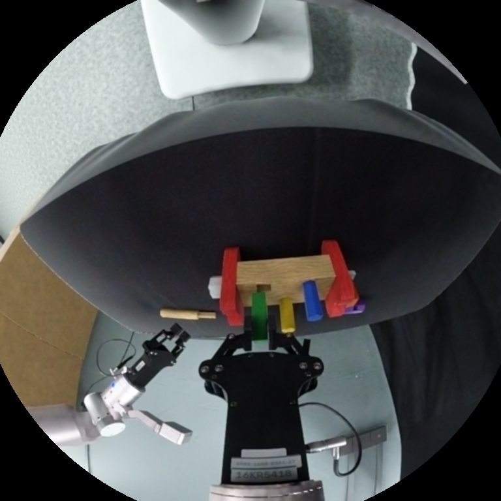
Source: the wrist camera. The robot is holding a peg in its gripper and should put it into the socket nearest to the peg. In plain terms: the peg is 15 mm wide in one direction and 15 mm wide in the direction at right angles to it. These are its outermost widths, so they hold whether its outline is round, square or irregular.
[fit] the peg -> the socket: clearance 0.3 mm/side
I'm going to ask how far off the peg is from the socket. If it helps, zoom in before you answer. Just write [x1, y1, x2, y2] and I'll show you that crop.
[210, 280, 310, 380]
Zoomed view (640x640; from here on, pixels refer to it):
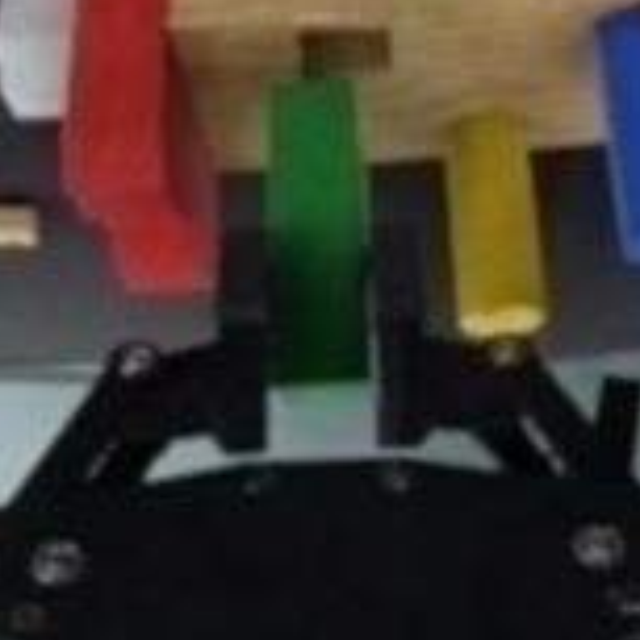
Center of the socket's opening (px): (346, 53)
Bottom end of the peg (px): (315, 95)
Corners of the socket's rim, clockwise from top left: (297, 33), (390, 27), (393, 71), (305, 77)
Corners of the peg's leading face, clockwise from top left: (265, 79), (353, 71), (363, 109), (280, 117)
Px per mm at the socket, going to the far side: 2.9
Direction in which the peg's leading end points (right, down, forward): [-0.01, -0.76, 0.65]
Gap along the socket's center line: 4 mm
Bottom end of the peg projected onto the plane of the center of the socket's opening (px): (315, 73)
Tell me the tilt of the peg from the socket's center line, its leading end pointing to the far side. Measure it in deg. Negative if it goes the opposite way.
-1
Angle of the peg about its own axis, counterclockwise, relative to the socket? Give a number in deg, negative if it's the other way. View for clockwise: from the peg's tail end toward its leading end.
4
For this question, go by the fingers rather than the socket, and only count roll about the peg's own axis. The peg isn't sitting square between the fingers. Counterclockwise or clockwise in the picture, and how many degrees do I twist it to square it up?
Clockwise, 9°
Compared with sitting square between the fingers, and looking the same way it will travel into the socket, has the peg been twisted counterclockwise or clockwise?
counterclockwise
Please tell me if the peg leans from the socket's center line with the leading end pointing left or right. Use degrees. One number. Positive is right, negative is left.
0
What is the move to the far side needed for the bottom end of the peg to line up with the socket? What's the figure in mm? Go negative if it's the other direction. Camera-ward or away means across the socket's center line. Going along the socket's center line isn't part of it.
-7
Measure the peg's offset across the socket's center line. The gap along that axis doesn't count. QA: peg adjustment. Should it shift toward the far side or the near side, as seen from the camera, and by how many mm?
Near side, 7 mm
